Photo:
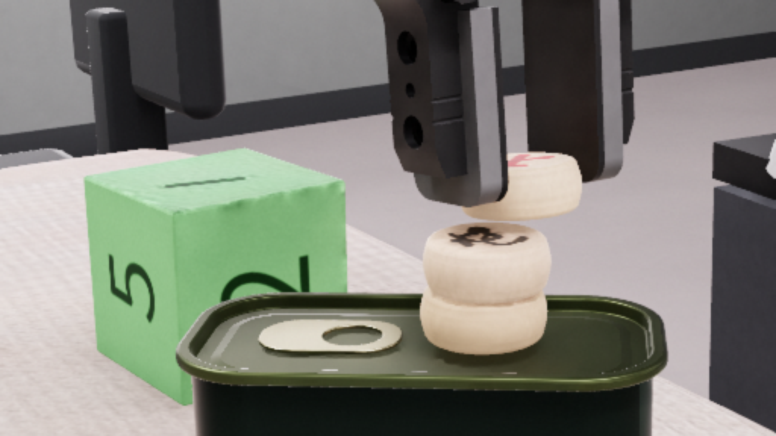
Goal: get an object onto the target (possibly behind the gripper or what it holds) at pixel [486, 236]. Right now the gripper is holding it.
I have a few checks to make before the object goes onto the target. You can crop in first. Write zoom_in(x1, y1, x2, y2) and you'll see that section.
zoom_in(360, 70, 640, 350)
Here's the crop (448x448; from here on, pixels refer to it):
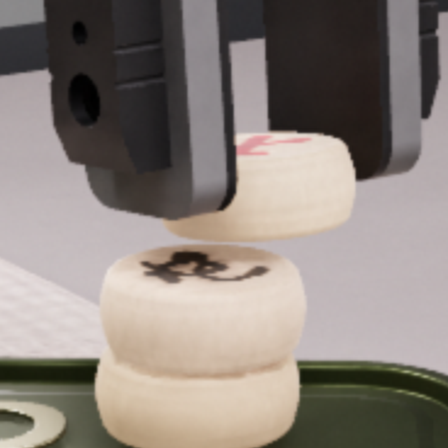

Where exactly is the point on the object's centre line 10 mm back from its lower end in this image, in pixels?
(252, 147)

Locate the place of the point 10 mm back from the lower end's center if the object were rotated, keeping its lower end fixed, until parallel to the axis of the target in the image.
(256, 148)

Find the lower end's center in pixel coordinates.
(257, 225)

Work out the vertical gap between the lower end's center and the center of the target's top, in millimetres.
1.8

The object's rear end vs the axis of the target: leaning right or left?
Left

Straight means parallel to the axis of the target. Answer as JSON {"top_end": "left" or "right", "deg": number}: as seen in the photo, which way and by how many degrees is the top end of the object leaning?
{"top_end": "left", "deg": 3}

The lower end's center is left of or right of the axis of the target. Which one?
Right

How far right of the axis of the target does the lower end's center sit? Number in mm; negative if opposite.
6.8

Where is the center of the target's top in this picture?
(201, 267)

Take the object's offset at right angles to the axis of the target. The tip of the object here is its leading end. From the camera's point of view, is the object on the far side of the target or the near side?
The far side

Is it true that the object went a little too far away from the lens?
Yes

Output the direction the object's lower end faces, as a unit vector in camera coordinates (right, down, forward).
[0.07, 0.98, 0.19]

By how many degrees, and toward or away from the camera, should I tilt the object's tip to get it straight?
4 degrees, away from the camera.

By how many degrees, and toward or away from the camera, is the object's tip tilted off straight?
4 degrees, toward the camera.
